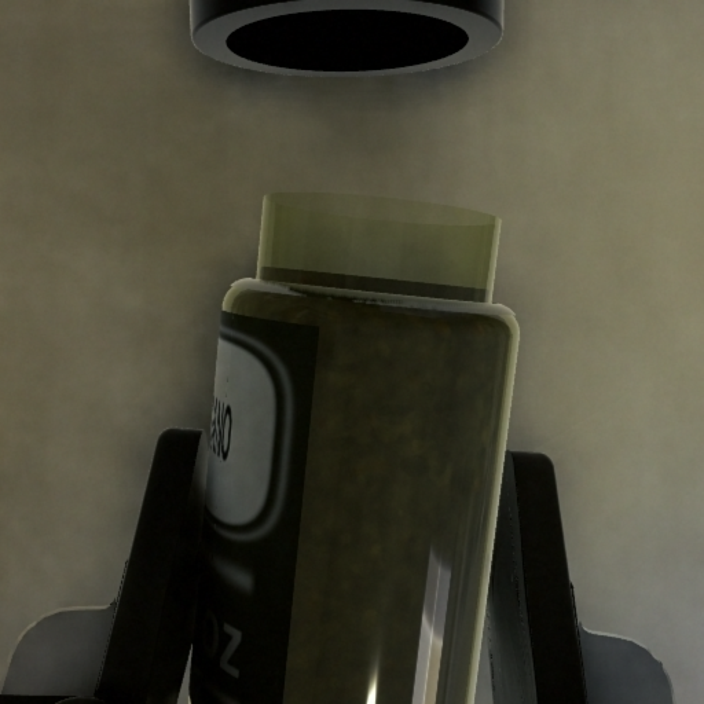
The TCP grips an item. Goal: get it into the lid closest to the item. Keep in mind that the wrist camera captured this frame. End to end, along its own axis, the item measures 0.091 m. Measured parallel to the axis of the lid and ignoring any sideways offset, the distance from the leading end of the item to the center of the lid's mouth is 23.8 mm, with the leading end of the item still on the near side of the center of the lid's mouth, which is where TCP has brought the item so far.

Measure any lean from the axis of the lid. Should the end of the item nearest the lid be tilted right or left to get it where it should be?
left

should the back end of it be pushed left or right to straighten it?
right

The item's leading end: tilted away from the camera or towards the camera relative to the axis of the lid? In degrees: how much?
Away, 3°

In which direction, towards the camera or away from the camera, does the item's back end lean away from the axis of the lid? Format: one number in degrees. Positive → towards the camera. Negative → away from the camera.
+3

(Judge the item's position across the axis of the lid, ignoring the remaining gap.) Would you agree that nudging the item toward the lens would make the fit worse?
Yes

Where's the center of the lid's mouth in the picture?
(347,45)

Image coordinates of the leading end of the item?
(381,210)

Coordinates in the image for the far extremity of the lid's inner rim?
(349,71)

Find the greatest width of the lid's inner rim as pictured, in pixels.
243 px

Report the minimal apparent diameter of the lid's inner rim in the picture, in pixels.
62 px

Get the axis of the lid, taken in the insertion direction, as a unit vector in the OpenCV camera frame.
[-0.02, -0.99, -0.15]

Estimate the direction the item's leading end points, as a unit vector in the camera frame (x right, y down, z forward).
[0.10, -0.99, -0.10]

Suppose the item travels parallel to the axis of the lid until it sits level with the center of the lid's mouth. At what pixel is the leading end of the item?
(380,39)
